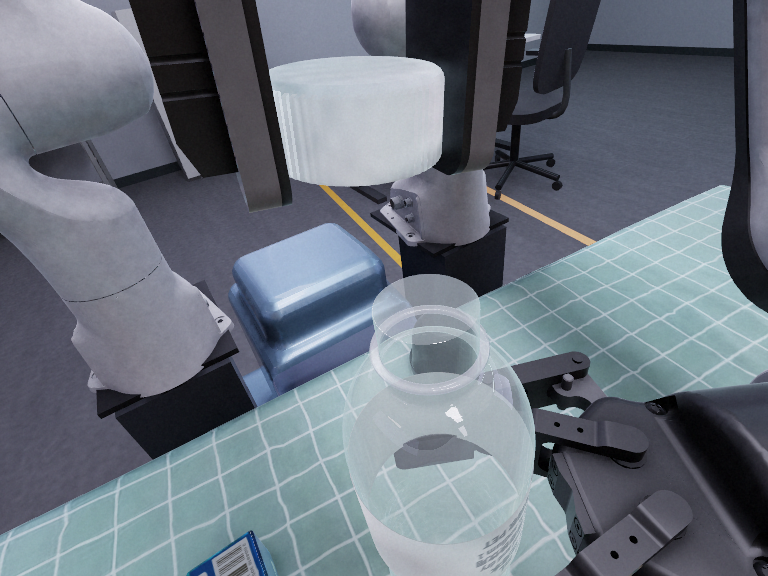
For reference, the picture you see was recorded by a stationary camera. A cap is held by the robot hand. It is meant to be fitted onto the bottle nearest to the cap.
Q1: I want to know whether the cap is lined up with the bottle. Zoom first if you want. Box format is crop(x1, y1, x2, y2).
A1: crop(110, 10, 540, 440)
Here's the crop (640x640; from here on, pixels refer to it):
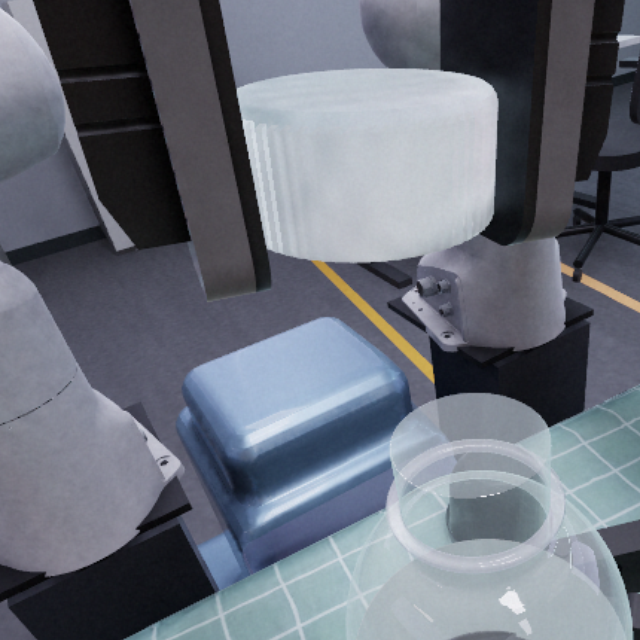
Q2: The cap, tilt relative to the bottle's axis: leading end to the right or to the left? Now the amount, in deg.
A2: 6° left
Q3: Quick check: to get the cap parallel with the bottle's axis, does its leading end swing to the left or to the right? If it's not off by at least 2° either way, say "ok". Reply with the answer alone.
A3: right
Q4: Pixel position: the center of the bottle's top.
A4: (468, 439)
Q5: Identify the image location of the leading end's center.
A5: (368, 213)
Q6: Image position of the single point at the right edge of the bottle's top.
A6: (550, 429)
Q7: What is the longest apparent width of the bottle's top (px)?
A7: 163
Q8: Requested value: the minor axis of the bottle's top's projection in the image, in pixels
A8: 105
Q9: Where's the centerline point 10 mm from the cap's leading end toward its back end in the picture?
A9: (362, 125)
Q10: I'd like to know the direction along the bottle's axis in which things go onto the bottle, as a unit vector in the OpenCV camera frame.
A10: [0.12, 0.79, 0.60]
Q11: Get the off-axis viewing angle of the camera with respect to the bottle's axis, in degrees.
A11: 50
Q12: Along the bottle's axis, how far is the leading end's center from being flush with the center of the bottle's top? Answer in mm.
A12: 38.4 mm
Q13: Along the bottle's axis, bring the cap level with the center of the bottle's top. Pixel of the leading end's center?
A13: (407, 448)
